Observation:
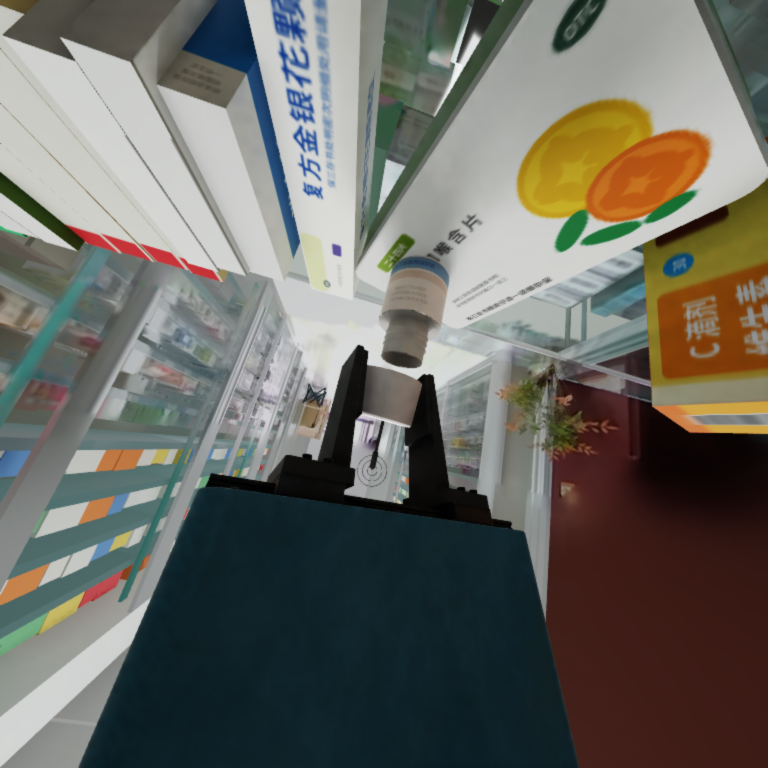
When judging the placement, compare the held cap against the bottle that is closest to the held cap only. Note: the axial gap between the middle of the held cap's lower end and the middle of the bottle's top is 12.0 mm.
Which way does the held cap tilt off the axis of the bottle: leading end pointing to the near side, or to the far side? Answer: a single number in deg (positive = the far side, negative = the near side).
-6.7
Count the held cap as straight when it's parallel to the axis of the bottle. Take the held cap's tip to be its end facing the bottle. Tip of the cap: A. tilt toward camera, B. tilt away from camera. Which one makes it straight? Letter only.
B
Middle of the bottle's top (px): x=401, y=360
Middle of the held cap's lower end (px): x=389, y=376
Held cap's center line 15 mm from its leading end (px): x=383, y=399
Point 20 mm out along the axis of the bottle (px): x=394, y=390
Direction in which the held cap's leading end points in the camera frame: [0.28, -0.95, 0.15]
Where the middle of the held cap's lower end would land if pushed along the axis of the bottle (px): x=394, y=358
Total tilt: 7.4°
